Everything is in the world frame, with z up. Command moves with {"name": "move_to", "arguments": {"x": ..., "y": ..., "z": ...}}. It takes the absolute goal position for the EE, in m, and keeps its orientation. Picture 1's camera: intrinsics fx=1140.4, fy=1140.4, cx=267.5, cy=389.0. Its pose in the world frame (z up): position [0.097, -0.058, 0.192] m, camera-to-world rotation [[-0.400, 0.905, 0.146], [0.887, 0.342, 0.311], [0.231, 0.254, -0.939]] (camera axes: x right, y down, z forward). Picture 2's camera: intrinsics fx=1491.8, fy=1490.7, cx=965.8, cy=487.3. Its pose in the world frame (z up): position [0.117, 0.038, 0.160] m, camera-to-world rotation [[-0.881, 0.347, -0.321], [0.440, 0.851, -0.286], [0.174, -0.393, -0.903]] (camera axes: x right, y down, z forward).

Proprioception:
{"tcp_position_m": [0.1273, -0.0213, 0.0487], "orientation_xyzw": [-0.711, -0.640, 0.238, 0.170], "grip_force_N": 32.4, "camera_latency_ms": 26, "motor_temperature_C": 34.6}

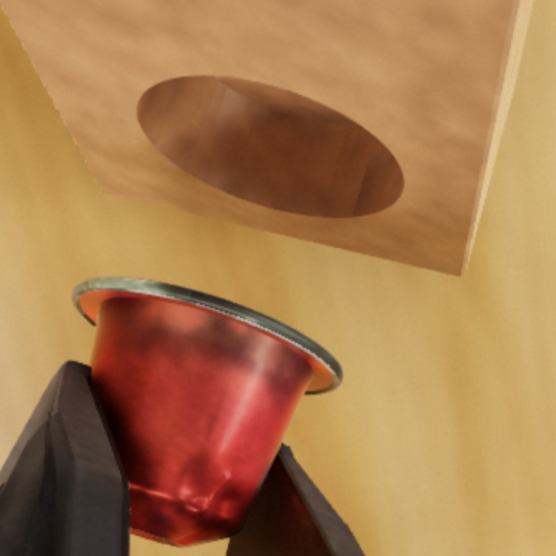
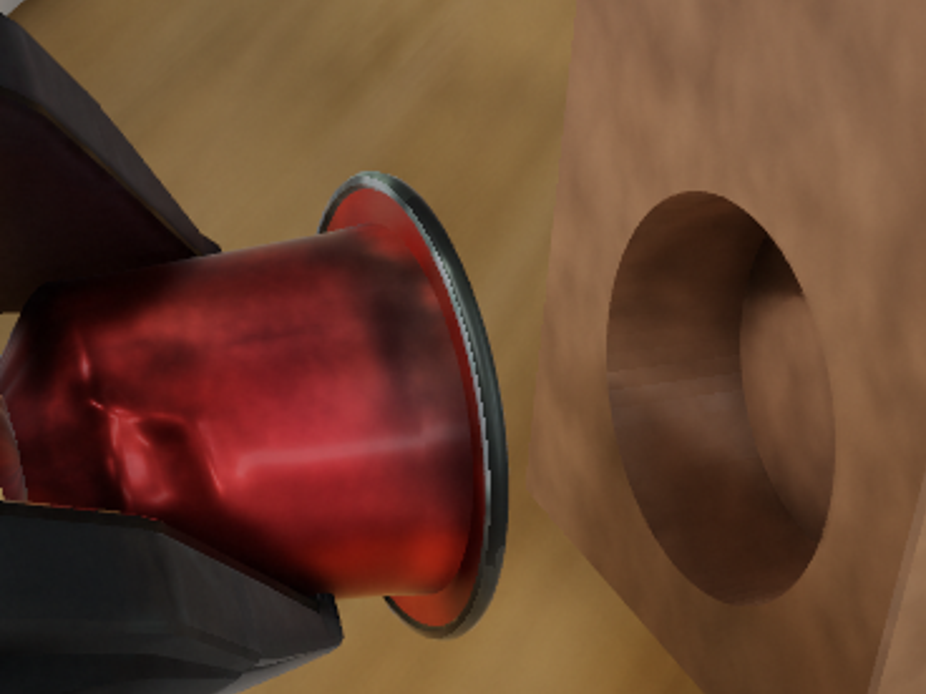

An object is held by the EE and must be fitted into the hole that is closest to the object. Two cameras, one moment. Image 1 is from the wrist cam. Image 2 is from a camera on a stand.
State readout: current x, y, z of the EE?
[0.1273, -0.0213, 0.0487]

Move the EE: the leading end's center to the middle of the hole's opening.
{"name": "move_to", "arguments": {"x": 0.1023, "y": -0.0199, "z": 0.0340}}
